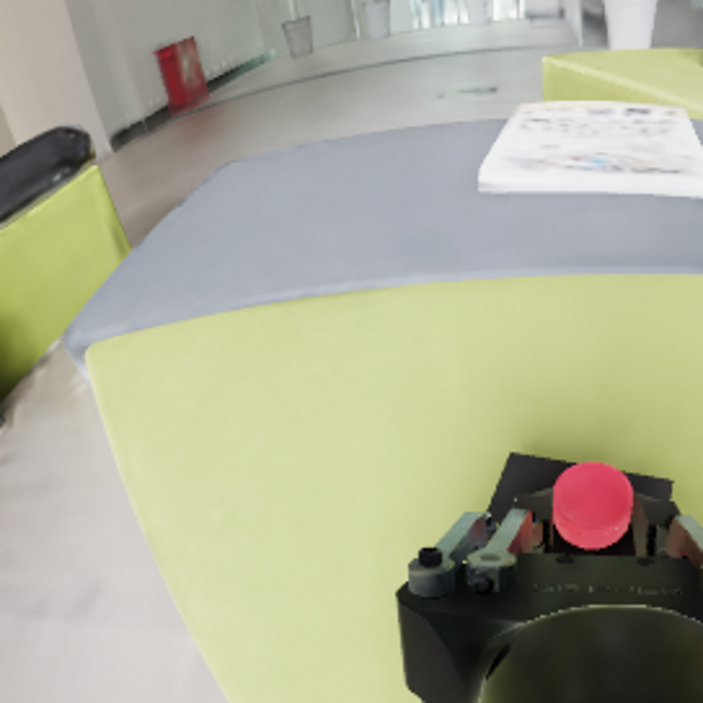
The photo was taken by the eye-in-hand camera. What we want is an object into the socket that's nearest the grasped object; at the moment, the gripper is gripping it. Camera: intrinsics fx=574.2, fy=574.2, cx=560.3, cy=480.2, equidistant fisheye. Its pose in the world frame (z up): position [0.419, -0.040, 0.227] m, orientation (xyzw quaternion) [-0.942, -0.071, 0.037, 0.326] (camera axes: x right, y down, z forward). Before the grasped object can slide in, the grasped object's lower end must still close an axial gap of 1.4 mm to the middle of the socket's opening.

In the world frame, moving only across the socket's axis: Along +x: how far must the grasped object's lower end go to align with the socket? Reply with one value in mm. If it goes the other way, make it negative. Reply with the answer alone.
-1

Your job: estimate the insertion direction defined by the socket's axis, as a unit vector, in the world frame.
[0.00, 0.00, -1.00]

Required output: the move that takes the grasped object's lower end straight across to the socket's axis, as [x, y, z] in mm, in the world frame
[-0.9, 3.0, 0.0]

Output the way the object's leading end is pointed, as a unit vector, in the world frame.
[-0.02, 0.09, -1.00]

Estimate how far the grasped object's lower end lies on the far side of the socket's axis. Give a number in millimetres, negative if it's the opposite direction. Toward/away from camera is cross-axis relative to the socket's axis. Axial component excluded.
-3

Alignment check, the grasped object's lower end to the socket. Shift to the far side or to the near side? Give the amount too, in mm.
far side, 3 mm
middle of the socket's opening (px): [590, 512]
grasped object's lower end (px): [591, 517]
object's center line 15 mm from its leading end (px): [592, 498]
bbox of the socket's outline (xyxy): [548, 480, 631, 548]
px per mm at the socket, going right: 2.4
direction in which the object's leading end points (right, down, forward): [0.02, 0.55, 0.84]
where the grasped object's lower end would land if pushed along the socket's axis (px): [591, 518]
